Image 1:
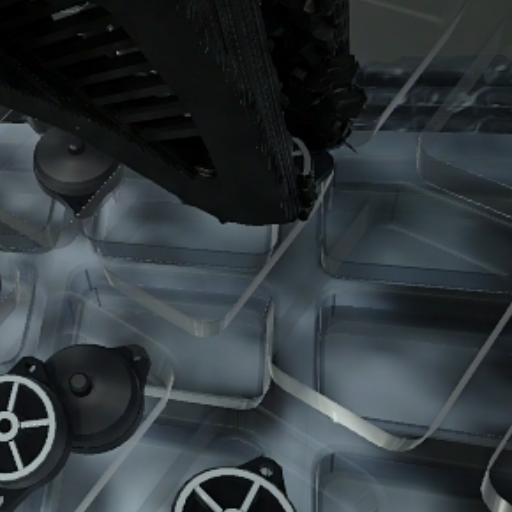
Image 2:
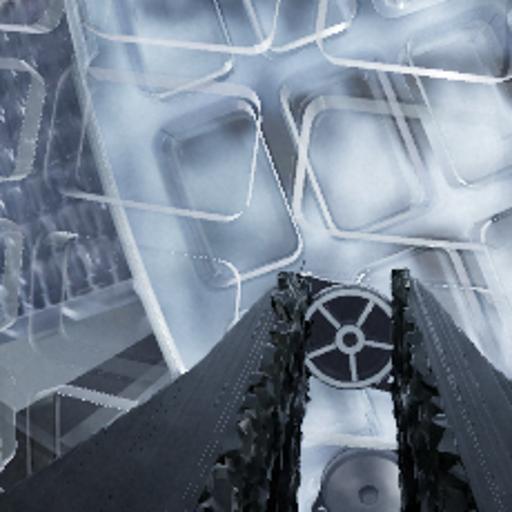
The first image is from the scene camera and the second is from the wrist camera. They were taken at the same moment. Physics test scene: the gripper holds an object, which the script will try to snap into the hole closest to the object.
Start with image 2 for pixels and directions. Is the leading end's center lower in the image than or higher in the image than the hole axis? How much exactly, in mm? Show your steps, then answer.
Leading end at x=349, y=333, hole at x=390, y=351
Gap along the axis ≈ 1.2 mm
Pushed straight in, it lands at x=349, y=331
Its miss has a component of 19.6 px up in the image
Scale that way ≈ 5.23 px/mm
Offset = 19.6 / 5.23 = 3.7 mm
So: Higher, 3.7 mm

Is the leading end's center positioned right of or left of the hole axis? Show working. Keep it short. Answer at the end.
Leading end at x=349, y=333, hole at x=390, y=351
Gap along the axis ≈ 1.2 mm
Pushed straight in, it lands at x=349, y=331
Its miss has a component of 40.9 px left
Scale that way ≈ 5.49 px/mm
Offset = 40.9 / 5.49 = 7.4 mm
So: Left

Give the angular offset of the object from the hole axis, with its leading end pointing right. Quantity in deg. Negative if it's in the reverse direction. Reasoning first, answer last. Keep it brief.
Leading end at x=349, y=333
10 mm back along its center line: x=350, y=343
If it were straight, that would be at x=350, y=345
The difference has a component of 0.7 px left
At about 6.15 px/mm, that's 0.7 / 6.15 = 0.1 mm
Its tail end leans asin(0.1 / 10) = 1° that way, so its leading end points right
So: +1

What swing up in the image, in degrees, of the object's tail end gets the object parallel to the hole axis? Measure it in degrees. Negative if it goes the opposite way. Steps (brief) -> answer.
Leading end at x=349, y=333
10 mm back along its center line: x=350, y=343
If it were straight, that would be at x=350, y=345
The difference has a component of 2.1 px up in the image
At about 5.84 px/mm, that's 2.1 / 5.84 = 0.4 mm
Its tail end leans asin(0.4 / 10) = 2° that way, so its leading end points down in the image
So: -2

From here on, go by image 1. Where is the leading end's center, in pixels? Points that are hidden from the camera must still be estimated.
x=252, y=181

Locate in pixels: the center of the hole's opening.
x=213, y=208

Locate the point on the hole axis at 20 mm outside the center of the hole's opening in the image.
x=215, y=140

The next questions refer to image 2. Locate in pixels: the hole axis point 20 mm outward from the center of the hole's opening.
x=401, y=380

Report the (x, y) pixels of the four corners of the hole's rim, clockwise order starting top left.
x=283, y=268, x=509, y=289, x=492, y=422, x=269, y=405

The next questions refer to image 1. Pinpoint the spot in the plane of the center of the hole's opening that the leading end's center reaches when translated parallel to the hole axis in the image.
x=252, y=185

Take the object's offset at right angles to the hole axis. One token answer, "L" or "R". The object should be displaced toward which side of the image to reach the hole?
L

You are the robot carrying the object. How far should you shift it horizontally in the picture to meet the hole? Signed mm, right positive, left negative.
-6.3 mm
